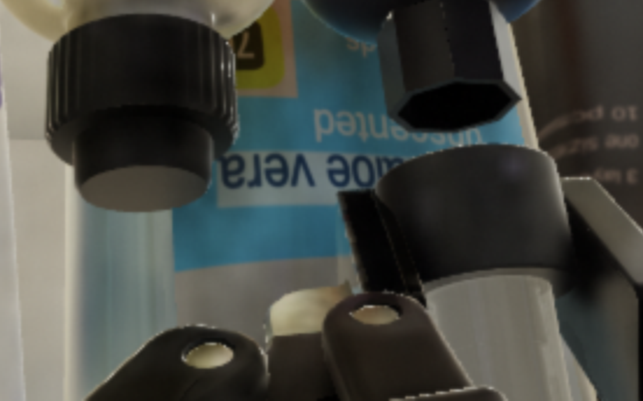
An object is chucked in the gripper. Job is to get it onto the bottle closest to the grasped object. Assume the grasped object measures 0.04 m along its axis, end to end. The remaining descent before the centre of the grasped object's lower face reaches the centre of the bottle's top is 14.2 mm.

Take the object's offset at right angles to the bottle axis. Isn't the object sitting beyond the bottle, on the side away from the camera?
No
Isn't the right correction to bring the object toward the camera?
No
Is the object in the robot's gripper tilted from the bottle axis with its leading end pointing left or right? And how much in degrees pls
0°
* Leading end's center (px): [463, 177]
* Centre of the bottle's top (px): [454, 107]
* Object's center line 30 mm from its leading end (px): [502, 391]
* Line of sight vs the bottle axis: 66°
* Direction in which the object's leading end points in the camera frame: [-0.08, -0.87, 0.49]
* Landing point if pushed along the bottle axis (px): [448, 89]
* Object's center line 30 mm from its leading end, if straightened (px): [501, 391]
